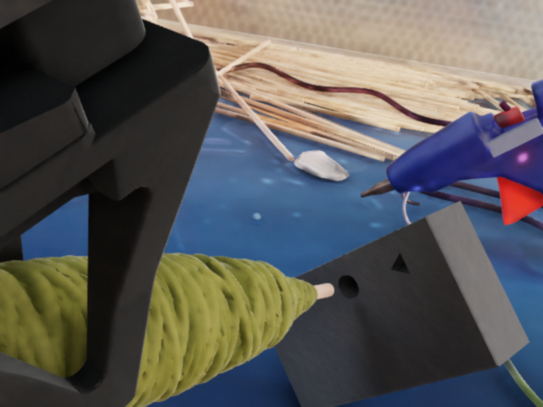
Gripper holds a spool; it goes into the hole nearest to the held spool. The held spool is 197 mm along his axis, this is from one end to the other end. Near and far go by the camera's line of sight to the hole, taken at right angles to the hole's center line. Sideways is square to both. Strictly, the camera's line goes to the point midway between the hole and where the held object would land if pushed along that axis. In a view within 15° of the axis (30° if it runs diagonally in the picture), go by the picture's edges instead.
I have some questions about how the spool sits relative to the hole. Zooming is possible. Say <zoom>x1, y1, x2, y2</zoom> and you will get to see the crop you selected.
<zoom>240, 200, 400, 360</zoom>
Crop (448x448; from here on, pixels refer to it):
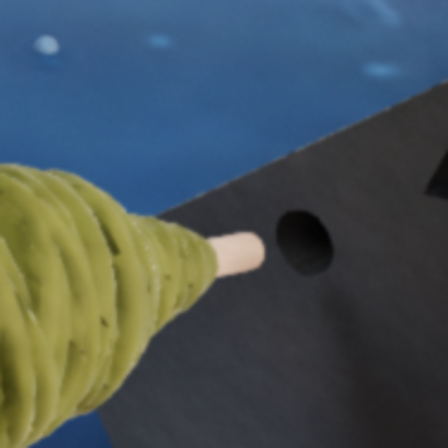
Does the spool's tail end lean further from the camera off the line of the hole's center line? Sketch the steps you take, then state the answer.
If it were straight, the spool would be seen about 45° from end-on
It's seen about 36° from end-on
Its tail end leans 45 - 36 = 9° nearer to the camera, so its leading end points further from the camera
=> No
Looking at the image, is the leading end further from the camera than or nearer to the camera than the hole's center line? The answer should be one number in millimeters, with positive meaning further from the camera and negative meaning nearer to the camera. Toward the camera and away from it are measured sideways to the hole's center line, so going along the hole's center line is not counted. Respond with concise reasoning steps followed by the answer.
Leading end at (251, 250), hole at (304, 242)
Gap along the axis ≈ 10.6 mm
Pushed straight in, it lands at (309, 221)
Its miss has a component of 14.2 px nearer to the camera
Scale that way ≈ 6.22 px/mm
Offset = 14.2 / 6.22 = 2.3 mm
=> -2.3
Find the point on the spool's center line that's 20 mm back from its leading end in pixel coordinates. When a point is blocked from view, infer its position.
(140, 272)
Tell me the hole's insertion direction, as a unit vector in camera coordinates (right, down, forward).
[0.69, -0.23, 0.68]
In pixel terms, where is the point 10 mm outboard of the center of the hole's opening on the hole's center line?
(249, 270)
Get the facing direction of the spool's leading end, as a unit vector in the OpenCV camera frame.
[0.64, -0.03, 0.77]
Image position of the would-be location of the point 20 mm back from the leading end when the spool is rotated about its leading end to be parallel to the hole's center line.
(130, 309)
